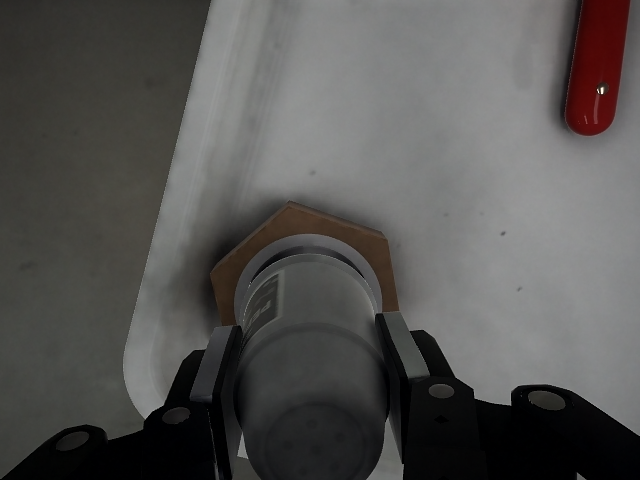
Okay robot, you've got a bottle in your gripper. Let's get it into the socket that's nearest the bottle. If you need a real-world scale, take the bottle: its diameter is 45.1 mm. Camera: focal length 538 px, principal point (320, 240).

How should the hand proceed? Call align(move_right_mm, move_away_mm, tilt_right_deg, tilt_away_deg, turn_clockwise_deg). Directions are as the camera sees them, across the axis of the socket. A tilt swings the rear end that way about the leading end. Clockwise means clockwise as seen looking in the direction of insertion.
align(-0.2, 2.5, -1, 0, 0)
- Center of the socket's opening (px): (308, 306)
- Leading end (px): (309, 319)
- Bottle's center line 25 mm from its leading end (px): (310, 350)
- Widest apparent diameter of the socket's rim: 125 px
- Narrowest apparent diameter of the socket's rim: 119 px
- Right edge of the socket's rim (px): (370, 305)
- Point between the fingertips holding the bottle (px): (309, 342)
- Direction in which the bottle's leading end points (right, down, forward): [-0.03, -0.21, 0.98]
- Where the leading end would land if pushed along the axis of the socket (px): (308, 300)
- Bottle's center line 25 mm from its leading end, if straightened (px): (309, 349)
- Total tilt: 1°
